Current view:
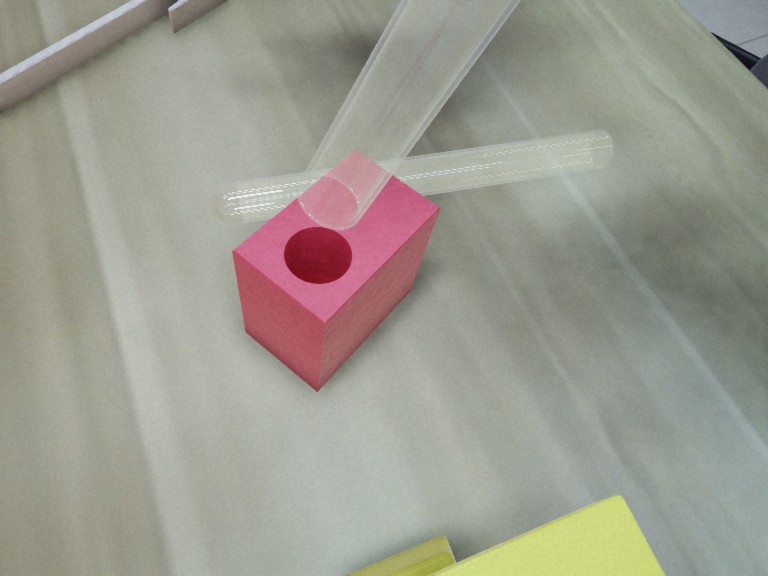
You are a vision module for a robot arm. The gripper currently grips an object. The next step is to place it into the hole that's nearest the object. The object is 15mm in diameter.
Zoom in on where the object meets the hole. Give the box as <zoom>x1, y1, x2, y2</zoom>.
<zoom>230, 0, 690, 460</zoom>
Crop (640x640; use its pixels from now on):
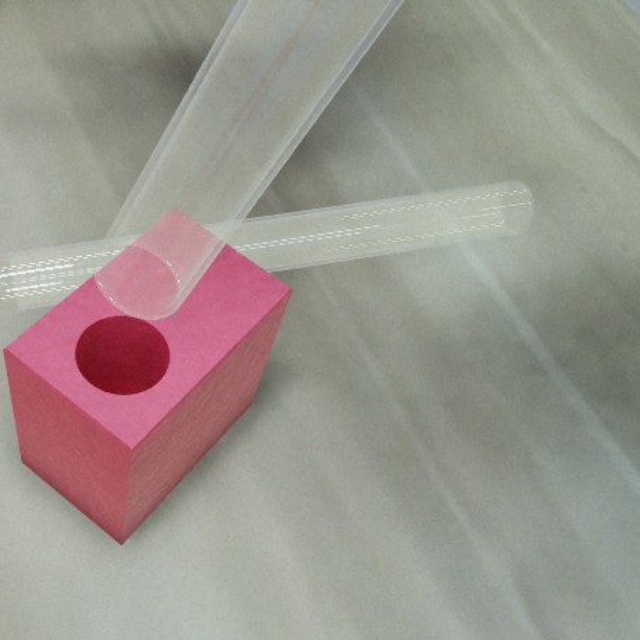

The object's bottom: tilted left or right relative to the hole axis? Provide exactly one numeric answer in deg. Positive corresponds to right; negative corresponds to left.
-19

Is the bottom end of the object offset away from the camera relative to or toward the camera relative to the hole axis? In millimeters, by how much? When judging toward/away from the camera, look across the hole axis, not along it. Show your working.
Bottom at x=138, y=280, hole at x=122, y=354
Gap along the axis ≈ 18.2 mm
Pushed straight in, it lands at x=132, y=345
Its miss has a component of 9.1 px away from the camera
Scale that way ≈ 4.82 px/mm
Offset = 9.1 / 4.82 = 1.9 mm
Answer: away, 1.9 mm

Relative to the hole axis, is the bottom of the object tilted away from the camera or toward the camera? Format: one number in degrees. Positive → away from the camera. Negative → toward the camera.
-2

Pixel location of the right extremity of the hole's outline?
x=170, y=358

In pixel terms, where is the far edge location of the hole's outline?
x=126, y=315

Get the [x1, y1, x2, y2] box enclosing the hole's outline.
[75, 315, 169, 394]

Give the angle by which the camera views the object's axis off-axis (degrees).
45 degrees

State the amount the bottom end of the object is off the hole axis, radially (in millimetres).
2.4 mm
